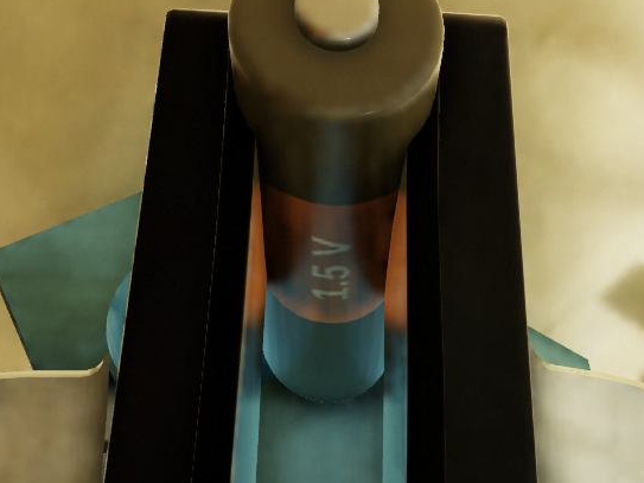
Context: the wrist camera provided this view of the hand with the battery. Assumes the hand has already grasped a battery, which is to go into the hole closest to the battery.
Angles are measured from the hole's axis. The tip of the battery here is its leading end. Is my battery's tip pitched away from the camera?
Yes.
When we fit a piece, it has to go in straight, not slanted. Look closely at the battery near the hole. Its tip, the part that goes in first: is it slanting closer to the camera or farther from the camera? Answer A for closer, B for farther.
B
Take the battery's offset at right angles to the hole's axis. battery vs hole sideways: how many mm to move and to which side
13.1 mm, left
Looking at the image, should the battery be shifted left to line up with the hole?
Yes
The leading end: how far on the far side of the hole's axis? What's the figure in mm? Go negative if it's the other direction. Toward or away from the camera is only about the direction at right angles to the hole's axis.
-2.7
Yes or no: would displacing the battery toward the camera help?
No
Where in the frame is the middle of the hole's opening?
(196, 323)
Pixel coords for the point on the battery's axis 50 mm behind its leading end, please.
(356, 31)
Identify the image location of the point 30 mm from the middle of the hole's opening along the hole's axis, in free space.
(169, 145)
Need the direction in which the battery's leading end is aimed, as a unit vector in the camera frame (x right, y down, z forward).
[-0.05, 0.47, 0.88]
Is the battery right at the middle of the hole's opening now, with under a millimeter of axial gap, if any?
yes
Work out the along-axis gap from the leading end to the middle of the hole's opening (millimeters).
0.5 mm
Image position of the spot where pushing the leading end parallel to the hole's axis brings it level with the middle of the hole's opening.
(326, 340)
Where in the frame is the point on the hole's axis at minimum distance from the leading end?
(196, 321)
